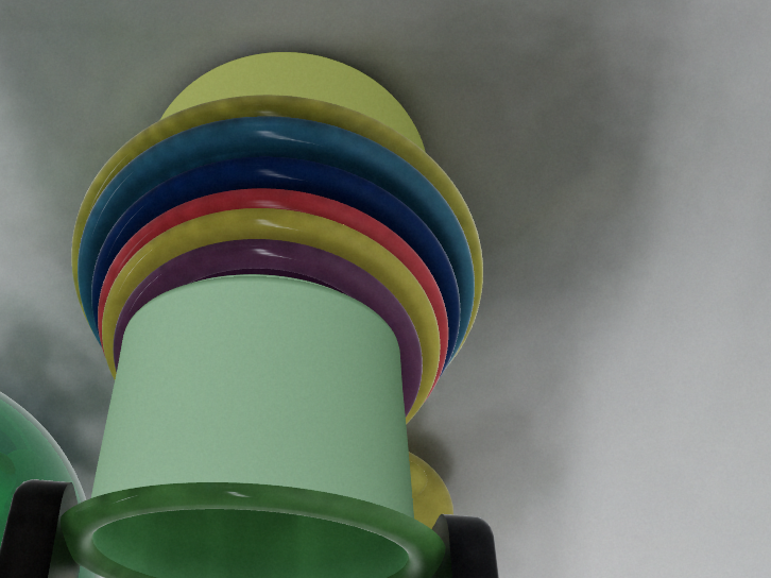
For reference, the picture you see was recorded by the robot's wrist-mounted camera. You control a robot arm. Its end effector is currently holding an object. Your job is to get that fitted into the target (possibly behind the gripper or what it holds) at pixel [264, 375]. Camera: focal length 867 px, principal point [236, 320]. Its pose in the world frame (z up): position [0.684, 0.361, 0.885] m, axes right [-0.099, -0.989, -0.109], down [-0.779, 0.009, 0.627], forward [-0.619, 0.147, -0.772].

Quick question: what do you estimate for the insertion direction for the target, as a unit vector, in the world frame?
[0.00, 0.00, -1.00]
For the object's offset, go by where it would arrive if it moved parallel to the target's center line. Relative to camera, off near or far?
Near
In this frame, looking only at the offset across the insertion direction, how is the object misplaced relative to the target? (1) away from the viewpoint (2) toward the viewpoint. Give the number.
2
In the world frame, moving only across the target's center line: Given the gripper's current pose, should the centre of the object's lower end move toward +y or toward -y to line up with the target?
+y
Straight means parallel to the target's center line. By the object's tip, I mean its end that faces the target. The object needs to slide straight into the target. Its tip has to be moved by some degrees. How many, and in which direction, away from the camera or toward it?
20 degrees, away from the camera.
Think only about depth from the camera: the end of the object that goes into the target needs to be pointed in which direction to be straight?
Away from the camera
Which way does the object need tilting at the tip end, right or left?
Right
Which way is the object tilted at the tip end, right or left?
Left
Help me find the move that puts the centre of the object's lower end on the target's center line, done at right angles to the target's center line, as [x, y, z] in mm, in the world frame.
[-19.9, 2.2, 0.0]
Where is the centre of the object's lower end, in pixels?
[261, 341]
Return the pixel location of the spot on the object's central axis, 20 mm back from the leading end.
[254, 455]
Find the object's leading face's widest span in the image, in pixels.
262
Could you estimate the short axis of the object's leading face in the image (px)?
129
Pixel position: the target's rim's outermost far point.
[252, 462]
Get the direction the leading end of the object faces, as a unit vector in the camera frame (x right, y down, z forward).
[0.06, -0.86, 0.51]
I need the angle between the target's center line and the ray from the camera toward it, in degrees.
43
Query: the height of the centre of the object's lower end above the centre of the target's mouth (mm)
13.5
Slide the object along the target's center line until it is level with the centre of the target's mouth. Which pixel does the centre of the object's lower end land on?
[267, 291]
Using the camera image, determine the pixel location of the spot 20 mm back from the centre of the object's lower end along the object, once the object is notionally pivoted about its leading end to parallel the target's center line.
[249, 429]
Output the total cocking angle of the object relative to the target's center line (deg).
20
